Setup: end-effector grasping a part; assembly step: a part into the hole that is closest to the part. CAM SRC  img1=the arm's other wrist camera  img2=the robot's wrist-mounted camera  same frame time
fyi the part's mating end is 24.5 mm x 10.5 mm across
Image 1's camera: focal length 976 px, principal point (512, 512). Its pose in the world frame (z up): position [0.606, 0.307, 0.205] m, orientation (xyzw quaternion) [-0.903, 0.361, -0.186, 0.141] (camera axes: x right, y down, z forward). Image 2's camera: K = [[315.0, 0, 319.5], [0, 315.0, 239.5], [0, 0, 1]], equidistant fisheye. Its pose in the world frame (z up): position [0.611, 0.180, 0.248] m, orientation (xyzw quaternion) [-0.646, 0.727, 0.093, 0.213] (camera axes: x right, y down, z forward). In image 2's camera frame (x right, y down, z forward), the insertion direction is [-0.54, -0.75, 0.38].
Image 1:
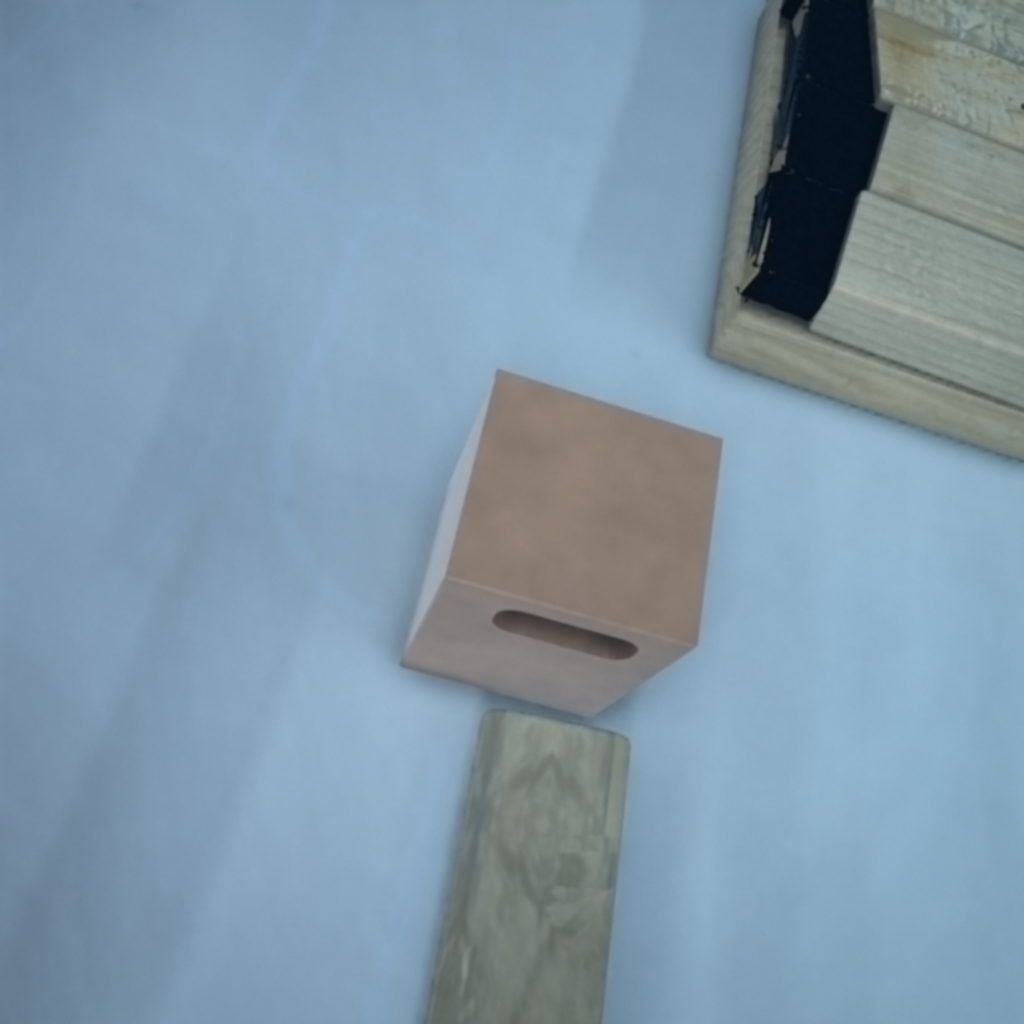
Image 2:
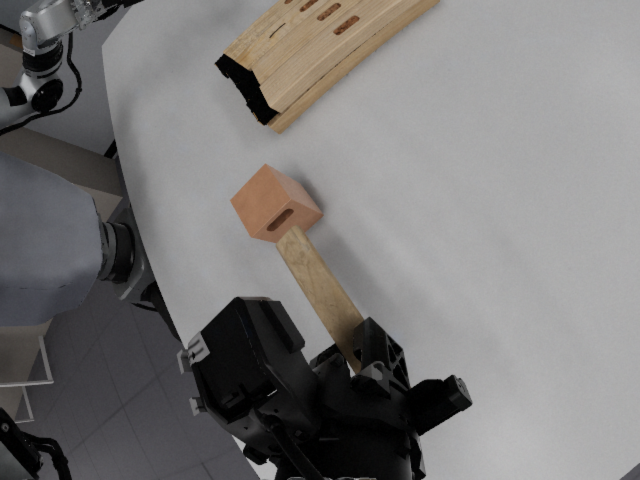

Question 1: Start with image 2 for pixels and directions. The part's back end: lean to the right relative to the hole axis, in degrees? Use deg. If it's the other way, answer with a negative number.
-1
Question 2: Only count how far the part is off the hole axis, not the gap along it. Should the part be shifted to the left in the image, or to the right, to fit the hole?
It should be shifted to the right.
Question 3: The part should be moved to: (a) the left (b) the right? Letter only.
b
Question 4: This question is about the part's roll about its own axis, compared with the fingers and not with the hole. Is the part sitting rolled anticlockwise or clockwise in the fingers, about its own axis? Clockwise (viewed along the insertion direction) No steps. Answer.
Anticlockwise
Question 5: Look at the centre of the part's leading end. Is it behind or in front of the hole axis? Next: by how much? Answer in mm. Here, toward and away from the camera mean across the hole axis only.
In front, 5.4 mm
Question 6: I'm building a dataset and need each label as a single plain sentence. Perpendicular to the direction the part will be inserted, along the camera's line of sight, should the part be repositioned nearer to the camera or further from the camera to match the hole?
It should be repositioned further from the camera.
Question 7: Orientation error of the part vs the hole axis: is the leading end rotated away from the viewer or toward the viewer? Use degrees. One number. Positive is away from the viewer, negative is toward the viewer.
5
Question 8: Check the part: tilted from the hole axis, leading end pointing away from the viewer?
Yes
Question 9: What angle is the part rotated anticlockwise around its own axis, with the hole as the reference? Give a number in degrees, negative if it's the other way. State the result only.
6
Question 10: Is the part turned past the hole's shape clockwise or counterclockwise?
counterclockwise
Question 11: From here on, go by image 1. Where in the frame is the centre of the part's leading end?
(556, 727)
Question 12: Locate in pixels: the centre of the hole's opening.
(564, 635)
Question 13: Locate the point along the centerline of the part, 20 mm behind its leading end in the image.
(537, 854)
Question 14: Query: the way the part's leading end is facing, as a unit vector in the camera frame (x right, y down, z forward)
[0.17, -0.85, 0.50]
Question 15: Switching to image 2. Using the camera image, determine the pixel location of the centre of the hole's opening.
(280, 220)
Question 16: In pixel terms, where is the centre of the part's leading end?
(287, 236)
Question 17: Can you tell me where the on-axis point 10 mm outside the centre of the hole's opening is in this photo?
(286, 229)
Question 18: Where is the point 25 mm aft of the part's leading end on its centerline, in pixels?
(304, 262)
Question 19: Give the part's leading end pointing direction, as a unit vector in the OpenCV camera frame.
[-0.51, -0.73, 0.45]
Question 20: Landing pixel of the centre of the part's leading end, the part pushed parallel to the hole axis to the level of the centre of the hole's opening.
(276, 218)
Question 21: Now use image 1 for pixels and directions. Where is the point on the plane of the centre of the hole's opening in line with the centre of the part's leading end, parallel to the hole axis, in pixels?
(574, 626)
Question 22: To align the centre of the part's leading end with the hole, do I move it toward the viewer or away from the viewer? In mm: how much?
Away, 5.6 mm
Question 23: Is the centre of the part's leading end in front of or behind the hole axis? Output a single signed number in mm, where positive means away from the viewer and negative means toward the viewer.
-5.6
